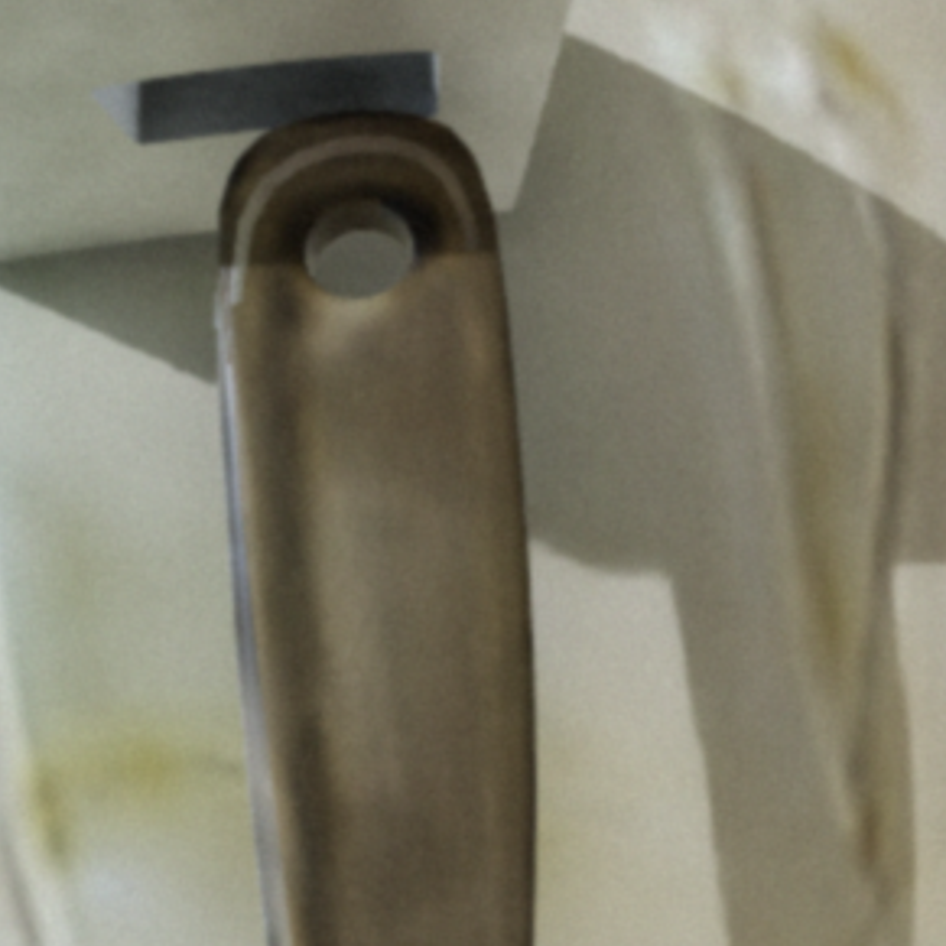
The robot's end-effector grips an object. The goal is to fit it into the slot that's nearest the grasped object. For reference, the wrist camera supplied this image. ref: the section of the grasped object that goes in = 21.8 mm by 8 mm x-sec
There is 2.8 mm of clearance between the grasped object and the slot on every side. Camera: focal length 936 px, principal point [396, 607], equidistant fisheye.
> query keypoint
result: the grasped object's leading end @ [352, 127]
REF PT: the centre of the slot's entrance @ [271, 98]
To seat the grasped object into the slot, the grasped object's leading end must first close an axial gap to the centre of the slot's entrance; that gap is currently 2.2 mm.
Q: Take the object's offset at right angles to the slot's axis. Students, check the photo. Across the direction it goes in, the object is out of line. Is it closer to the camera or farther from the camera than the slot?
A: Farther

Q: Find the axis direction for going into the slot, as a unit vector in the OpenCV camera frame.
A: [-0.05, -0.99, -0.13]

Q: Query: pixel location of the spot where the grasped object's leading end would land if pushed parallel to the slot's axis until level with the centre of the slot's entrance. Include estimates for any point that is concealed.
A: [351, 105]

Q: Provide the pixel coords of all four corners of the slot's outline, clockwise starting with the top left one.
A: [86, 89], [438, 50], [438, 116], [137, 146]

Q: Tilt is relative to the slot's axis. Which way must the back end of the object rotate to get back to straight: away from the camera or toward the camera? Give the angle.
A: Away from the camera, 6°
